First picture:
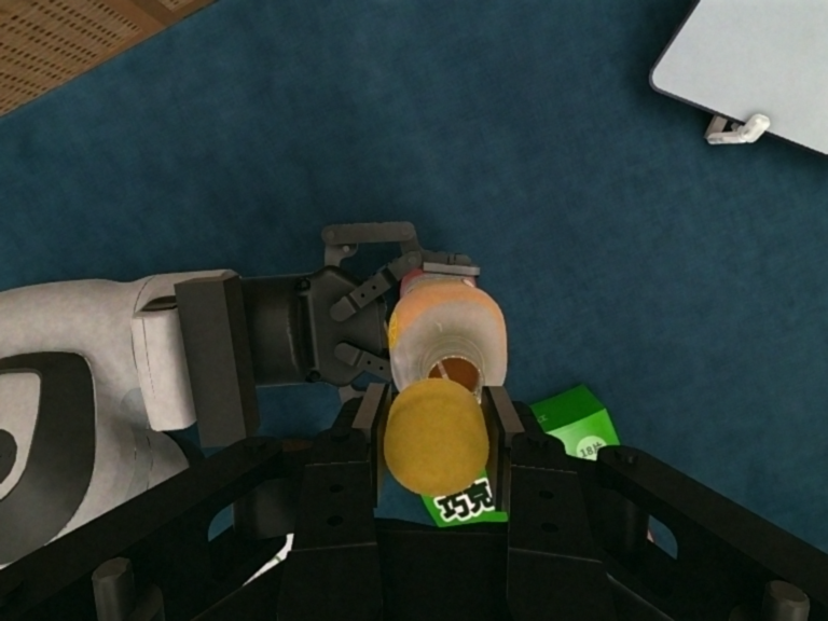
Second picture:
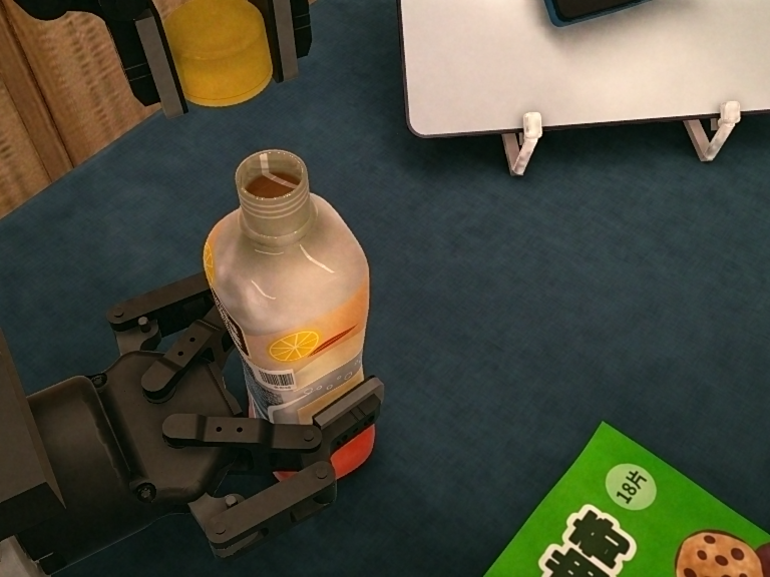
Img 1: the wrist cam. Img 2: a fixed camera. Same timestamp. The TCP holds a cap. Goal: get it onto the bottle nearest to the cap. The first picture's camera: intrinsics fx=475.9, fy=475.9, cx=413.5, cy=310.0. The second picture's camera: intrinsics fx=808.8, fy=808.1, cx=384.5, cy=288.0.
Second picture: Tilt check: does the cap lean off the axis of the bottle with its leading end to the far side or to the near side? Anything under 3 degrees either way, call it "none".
none
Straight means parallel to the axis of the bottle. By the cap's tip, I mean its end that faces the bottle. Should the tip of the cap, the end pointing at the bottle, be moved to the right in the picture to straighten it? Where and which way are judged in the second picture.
No
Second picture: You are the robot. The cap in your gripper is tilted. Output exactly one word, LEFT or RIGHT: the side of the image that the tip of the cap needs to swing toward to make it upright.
LEFT
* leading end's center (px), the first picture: (435, 423)
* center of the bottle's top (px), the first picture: (454, 383)
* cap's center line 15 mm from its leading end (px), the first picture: (436, 444)
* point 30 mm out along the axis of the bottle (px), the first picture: (460, 413)
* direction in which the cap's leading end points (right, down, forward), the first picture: [0.04, -0.18, 0.98]
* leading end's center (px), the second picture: (223, 74)
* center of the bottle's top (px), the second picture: (271, 174)
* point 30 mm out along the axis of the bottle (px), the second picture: (261, 110)
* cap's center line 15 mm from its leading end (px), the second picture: (214, 33)
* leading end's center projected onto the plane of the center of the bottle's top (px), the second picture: (243, 176)
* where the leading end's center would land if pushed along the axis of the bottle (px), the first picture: (432, 375)
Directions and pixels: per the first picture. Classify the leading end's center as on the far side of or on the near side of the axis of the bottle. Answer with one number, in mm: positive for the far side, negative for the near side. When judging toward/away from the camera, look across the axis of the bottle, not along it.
-4.9
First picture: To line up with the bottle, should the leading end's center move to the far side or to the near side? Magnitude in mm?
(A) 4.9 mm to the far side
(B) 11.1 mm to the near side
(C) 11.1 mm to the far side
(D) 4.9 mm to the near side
A
